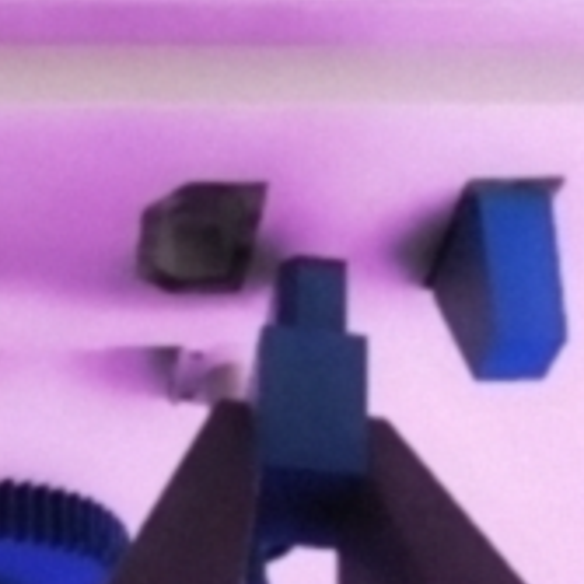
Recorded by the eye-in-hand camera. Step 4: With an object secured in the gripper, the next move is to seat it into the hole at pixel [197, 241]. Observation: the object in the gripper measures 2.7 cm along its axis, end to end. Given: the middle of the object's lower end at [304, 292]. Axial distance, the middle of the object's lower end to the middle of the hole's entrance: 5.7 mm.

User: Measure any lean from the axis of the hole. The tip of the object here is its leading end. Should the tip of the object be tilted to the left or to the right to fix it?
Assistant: The tip should be tilted to the left.
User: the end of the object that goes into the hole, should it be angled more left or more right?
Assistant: left
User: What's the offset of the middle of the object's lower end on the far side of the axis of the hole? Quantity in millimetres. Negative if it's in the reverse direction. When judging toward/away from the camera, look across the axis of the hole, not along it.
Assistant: 5.6
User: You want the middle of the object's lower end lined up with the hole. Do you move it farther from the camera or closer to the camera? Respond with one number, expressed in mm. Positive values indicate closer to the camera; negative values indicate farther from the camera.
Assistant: 5.6
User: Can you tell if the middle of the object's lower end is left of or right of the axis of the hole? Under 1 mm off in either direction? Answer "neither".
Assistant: Right
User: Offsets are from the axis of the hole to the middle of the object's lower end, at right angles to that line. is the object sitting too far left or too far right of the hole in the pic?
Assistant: too far right
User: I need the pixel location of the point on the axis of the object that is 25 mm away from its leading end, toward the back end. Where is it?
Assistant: [297, 494]
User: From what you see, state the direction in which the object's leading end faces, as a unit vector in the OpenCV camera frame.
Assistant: [0.06, -0.76, 0.65]
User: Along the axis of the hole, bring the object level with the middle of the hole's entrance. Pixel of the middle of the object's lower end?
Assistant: [297, 253]
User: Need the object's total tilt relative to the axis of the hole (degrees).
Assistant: 10°
